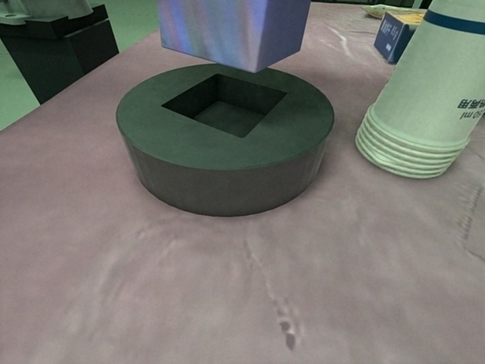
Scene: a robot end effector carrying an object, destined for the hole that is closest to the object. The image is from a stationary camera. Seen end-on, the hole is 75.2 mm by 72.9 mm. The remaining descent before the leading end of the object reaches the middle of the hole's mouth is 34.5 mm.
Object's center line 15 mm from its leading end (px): (237, 22)
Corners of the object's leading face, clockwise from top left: (156, 47), (223, 34), (303, 52), (255, 74)
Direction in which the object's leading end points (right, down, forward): [-0.09, 0.76, 0.65]
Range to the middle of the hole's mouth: 19.3 cm
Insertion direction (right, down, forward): [-0.03, 0.71, 0.71]
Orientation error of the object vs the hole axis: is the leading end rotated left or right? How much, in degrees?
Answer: 3° left
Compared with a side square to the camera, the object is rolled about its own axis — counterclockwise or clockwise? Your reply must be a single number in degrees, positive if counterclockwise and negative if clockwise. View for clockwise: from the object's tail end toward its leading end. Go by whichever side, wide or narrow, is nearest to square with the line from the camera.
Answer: -31
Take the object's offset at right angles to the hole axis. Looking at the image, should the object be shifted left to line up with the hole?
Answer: Yes
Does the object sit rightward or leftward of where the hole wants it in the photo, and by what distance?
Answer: Rightward, 6 mm
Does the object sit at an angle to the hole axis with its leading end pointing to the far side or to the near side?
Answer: Near side
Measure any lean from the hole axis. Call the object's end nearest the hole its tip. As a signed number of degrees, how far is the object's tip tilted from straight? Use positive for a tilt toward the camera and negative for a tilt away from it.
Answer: +4°
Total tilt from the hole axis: 5°
